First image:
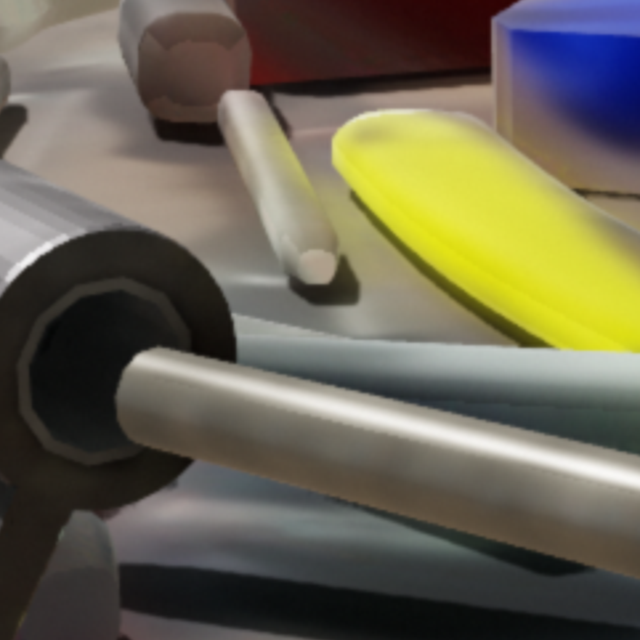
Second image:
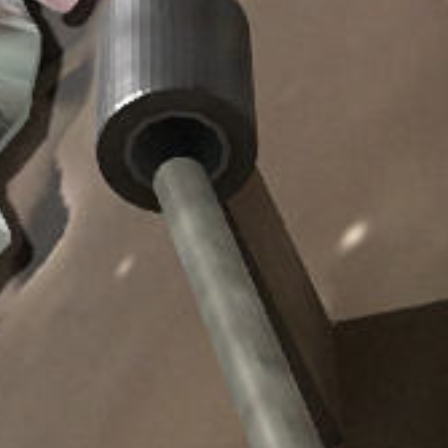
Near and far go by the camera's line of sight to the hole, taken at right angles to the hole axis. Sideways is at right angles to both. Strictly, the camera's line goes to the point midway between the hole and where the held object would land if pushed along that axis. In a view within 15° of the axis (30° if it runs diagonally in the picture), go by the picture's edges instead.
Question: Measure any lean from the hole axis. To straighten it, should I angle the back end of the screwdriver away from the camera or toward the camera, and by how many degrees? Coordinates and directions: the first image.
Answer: Toward the camera, 12 degrees
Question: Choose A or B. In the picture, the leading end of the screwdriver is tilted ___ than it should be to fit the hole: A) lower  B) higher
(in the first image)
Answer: A
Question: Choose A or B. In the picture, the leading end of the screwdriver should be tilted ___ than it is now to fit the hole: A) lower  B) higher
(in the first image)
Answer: B
